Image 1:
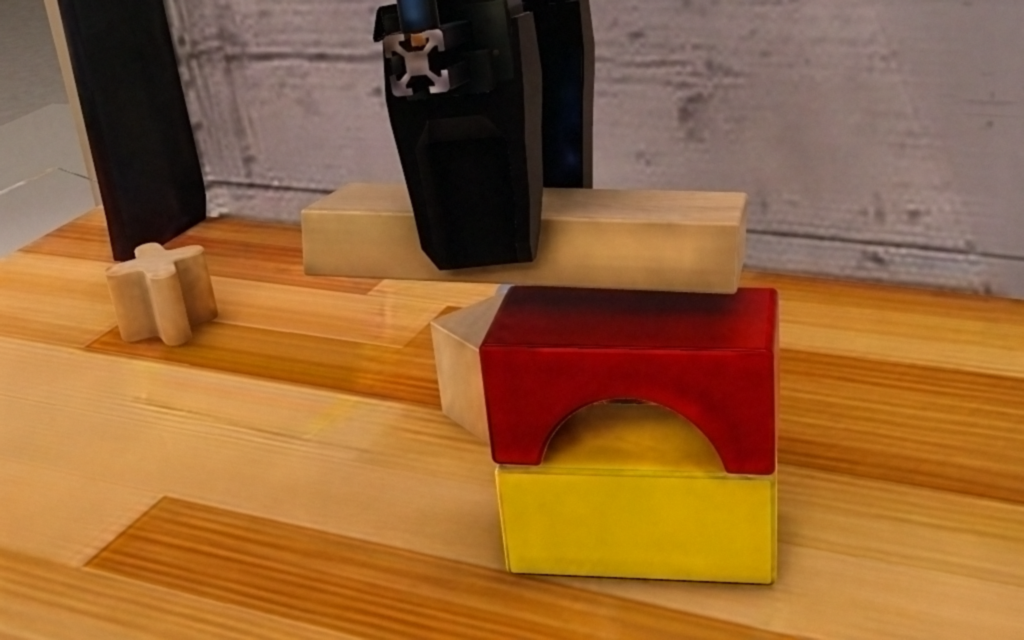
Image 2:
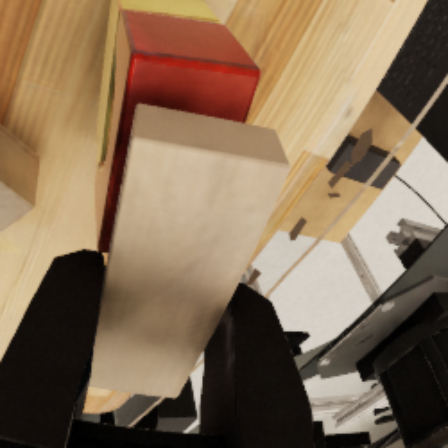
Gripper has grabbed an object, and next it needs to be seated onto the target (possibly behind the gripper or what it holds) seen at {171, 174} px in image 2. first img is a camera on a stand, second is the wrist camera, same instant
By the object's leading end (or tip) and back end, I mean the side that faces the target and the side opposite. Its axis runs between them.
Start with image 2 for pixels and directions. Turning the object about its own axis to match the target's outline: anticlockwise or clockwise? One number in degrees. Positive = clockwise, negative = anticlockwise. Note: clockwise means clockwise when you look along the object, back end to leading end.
0
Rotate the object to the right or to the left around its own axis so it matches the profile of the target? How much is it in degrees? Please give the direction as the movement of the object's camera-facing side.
0°
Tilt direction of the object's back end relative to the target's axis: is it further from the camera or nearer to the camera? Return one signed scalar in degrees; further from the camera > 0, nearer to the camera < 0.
-6
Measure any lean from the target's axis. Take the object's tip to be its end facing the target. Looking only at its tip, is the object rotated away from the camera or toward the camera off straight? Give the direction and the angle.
Away from the camera, 6°
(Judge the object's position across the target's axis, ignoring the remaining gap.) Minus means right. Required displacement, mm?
-6.9 mm
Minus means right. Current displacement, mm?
6.9 mm
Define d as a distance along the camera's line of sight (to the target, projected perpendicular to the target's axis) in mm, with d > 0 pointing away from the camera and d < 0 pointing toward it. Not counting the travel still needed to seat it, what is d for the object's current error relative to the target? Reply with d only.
20.5
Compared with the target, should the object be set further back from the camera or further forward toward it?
Further forward
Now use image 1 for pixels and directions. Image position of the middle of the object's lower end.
(527, 266)
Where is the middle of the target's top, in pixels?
(631, 314)
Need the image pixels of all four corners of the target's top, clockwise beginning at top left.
(508, 283), (779, 285), (774, 351), (476, 345)
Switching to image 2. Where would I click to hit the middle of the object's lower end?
(163, 268)
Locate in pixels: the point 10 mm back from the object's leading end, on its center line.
(162, 298)
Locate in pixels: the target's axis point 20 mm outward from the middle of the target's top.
(186, 234)
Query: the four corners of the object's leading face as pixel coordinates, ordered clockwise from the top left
(136, 101), (276, 128), (177, 362), (89, 349)
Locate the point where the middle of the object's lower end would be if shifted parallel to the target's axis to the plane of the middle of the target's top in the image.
(157, 236)
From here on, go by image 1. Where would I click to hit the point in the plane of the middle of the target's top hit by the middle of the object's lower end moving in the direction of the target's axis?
(531, 315)
